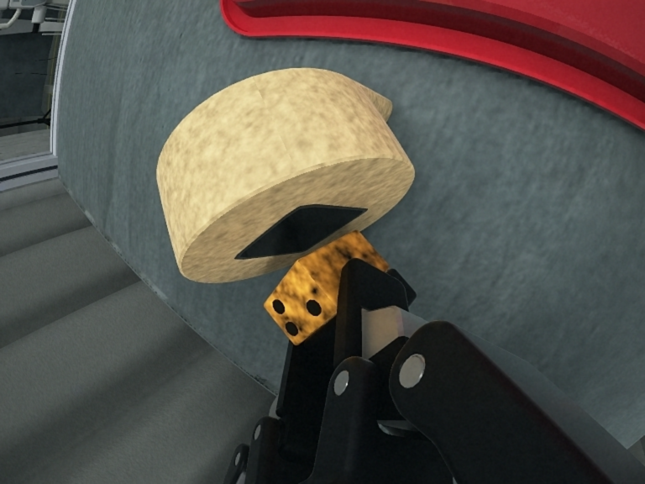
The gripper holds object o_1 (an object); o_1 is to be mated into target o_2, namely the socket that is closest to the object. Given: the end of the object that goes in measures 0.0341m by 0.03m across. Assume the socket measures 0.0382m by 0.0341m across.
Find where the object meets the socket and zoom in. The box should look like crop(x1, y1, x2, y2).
crop(150, 140, 410, 400)
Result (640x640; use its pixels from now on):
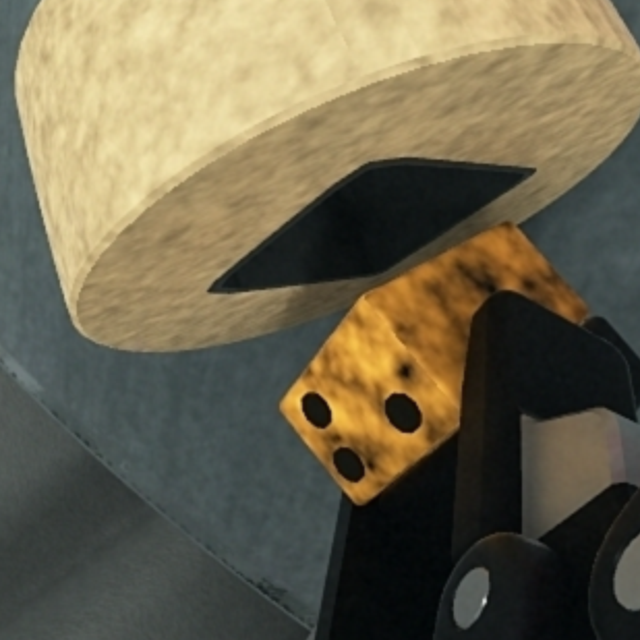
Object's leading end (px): (394,309)
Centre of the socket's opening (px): (376,229)
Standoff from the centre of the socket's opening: 12.1 mm
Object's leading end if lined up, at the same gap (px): (410,305)
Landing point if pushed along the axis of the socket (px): (360,233)
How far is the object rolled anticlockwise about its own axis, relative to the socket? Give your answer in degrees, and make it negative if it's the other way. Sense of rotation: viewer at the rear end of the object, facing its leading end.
11
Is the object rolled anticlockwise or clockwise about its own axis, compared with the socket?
Anticlockwise
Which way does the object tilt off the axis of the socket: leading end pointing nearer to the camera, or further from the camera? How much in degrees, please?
0°
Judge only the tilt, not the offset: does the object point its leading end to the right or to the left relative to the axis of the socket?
Left
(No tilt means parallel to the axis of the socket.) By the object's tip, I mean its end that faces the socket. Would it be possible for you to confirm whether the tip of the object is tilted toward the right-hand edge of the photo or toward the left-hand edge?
It is tilted toward the left-hand edge.
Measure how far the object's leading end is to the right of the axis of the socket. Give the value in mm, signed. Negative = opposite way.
-2.3
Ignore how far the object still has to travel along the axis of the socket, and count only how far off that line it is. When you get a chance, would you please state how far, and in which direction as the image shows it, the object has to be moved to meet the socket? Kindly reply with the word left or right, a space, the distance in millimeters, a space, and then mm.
right 2.3 mm
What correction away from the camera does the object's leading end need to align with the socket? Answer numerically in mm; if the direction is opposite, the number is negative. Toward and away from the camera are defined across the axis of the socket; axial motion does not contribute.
1.5
